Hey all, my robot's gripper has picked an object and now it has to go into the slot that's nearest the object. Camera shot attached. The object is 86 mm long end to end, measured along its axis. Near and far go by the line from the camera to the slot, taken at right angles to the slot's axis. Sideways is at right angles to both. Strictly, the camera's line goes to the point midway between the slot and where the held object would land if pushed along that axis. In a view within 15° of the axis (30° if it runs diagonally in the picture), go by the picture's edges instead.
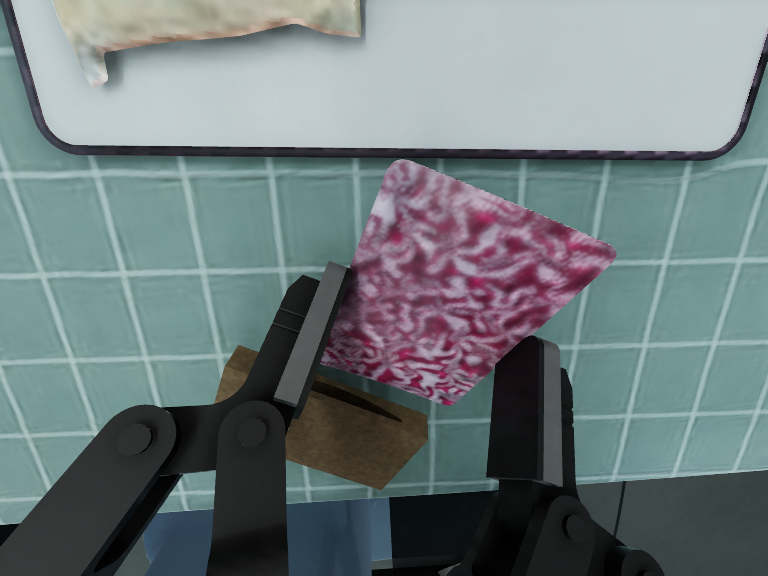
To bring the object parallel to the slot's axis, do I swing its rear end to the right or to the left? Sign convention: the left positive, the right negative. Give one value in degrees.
0
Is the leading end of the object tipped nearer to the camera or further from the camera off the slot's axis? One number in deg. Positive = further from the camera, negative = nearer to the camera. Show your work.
If it were straight, the object would be seen about 45° from end-on
It's seen about 33° from end-on
Its rear end leans 45 - 33 = 12° nearer to the camera, so its leading end points further from the camera
Final answer: 12
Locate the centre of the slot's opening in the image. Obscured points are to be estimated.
(334, 392)
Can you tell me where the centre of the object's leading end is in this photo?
(383, 384)
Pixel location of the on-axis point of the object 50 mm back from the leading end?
(440, 304)
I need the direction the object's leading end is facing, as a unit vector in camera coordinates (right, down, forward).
[-0.33, 0.64, 0.69]
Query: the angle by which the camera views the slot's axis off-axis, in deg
40°
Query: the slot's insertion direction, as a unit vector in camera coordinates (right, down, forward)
[-0.41, 0.74, 0.53]
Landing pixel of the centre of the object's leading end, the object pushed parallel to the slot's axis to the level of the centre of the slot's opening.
(368, 406)
